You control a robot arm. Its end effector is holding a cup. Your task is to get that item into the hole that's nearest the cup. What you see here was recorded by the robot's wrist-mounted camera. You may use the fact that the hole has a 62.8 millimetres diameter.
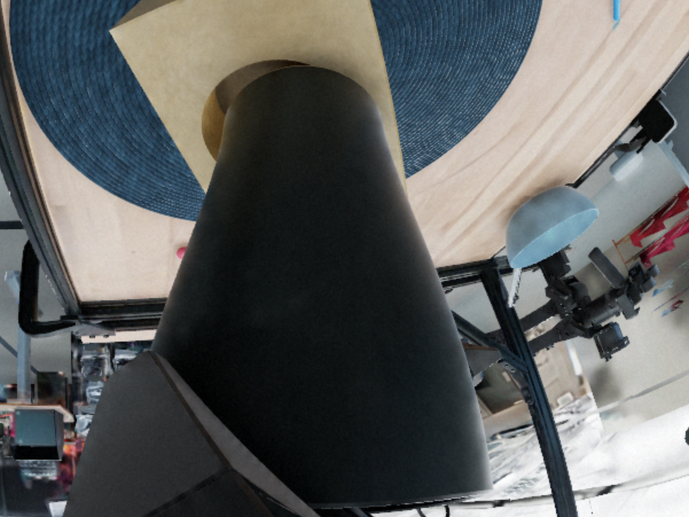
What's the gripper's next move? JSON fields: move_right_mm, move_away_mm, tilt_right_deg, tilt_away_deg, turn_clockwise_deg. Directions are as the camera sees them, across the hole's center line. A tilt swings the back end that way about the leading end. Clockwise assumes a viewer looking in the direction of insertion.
{"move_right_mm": -9.0, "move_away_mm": 0.5, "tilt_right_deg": 0, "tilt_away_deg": 0, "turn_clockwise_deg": 0}
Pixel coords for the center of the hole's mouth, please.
[280, 132]
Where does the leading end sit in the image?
[303, 133]
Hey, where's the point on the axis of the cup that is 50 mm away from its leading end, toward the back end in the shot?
[305, 230]
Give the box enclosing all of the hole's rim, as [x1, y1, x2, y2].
[201, 60, 360, 190]
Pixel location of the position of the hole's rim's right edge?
[359, 134]
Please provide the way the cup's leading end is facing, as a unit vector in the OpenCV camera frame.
[0.07, -0.71, 0.70]
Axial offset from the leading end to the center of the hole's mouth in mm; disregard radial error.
1 mm
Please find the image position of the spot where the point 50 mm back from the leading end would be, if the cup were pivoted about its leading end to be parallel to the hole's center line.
[304, 229]
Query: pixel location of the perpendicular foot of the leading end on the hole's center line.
[280, 133]
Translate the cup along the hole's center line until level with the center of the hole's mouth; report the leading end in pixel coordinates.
[303, 131]
